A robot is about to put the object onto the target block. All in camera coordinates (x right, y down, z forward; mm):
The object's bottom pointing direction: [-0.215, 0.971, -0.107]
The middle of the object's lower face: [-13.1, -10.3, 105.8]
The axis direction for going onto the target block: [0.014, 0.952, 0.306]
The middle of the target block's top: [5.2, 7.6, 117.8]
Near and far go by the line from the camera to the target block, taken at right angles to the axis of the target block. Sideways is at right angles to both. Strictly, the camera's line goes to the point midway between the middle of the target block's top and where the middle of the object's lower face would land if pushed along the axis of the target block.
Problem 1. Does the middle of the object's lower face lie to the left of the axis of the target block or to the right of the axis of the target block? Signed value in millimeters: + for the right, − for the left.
-18.2
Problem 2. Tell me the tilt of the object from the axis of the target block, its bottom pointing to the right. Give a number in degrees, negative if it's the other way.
-14
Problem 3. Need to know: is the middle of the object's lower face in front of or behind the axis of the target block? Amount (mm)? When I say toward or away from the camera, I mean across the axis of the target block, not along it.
in front, 5.3 mm
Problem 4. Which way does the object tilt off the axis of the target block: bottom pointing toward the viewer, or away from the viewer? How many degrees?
toward, 24°
